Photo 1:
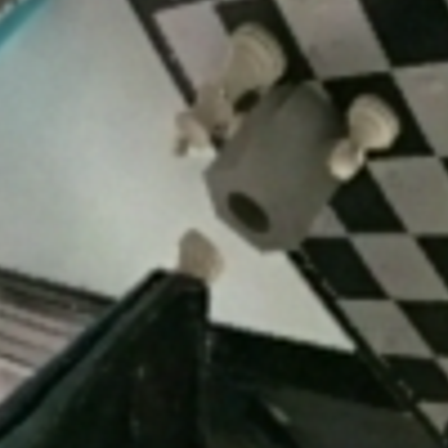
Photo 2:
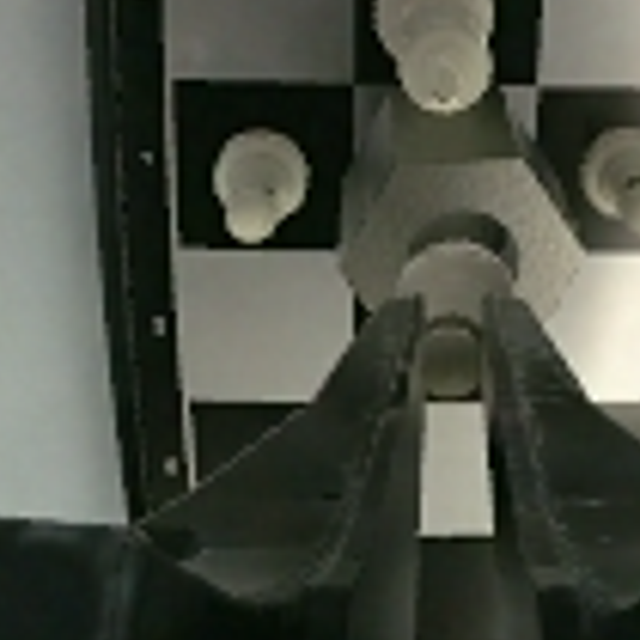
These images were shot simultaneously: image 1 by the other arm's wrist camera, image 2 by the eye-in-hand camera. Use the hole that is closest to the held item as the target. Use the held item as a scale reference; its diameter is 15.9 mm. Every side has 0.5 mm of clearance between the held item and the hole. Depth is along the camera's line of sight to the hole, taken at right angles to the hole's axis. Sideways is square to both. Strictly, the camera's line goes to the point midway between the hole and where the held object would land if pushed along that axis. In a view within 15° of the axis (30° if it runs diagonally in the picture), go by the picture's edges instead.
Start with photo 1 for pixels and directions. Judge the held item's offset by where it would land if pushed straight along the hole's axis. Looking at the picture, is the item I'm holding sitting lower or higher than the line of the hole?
higher

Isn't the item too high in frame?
Yes
